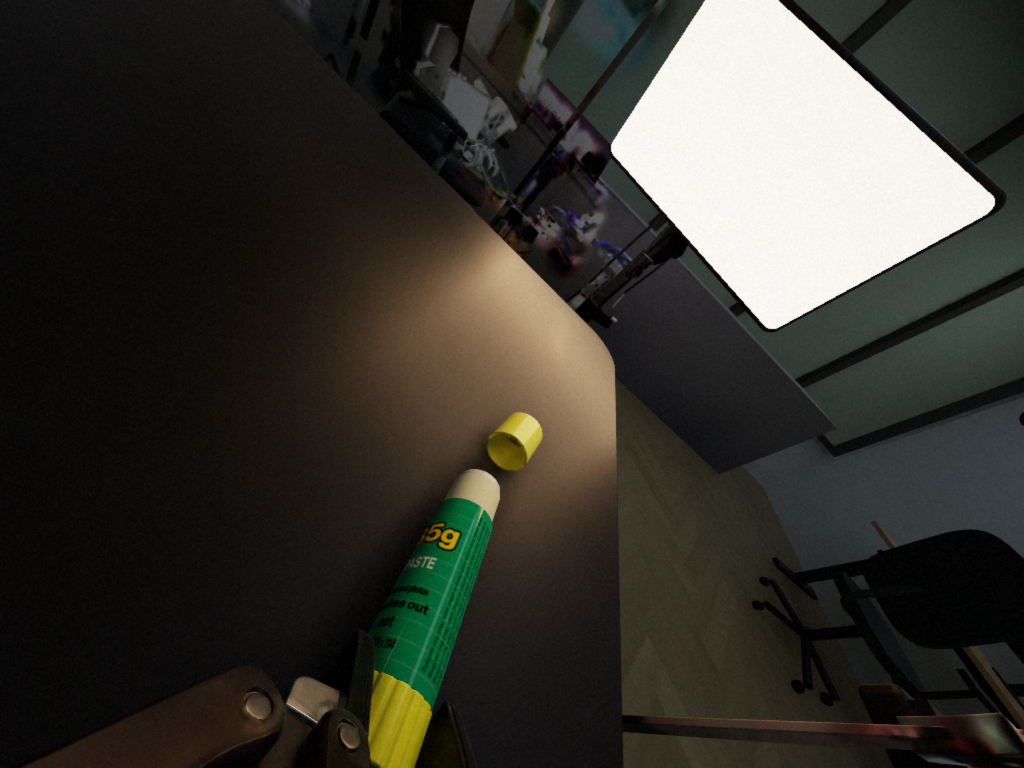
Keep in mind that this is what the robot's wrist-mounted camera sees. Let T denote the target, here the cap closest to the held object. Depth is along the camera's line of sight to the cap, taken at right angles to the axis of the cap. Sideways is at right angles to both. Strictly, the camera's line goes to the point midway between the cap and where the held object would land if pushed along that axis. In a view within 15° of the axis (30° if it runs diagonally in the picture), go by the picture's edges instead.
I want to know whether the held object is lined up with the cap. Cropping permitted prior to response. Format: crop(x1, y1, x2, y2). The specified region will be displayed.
crop(290, 370, 640, 720)
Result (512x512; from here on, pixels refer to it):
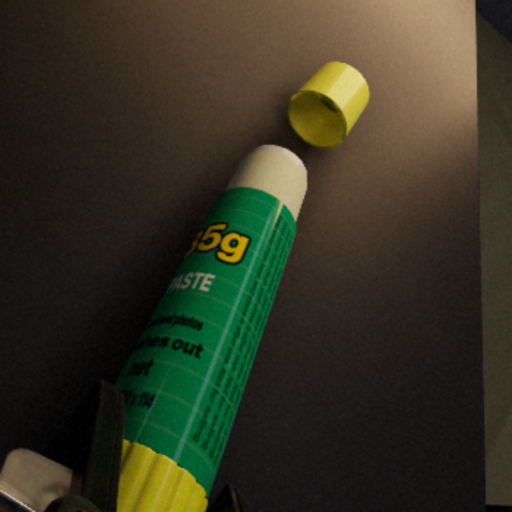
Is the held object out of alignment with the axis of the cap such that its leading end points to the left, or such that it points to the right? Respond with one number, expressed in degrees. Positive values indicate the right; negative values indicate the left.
-11.5
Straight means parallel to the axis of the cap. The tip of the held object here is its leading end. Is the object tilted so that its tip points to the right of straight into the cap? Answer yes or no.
no
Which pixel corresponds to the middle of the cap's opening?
x=315, y=120
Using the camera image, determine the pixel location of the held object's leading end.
x=276, y=169
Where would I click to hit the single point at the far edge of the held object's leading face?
x=262, y=187
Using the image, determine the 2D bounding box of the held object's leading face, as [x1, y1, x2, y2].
[246, 144, 307, 193]
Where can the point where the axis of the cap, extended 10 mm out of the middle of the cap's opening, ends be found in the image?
x=305, y=132
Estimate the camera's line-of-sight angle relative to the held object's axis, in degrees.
46.6
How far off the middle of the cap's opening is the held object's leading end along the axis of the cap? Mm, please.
34.9 mm
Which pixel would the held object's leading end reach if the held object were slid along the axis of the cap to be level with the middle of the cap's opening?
x=315, y=120
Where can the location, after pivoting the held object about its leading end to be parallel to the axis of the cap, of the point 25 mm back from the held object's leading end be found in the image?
x=239, y=215
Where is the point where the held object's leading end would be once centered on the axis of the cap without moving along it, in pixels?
x=276, y=168
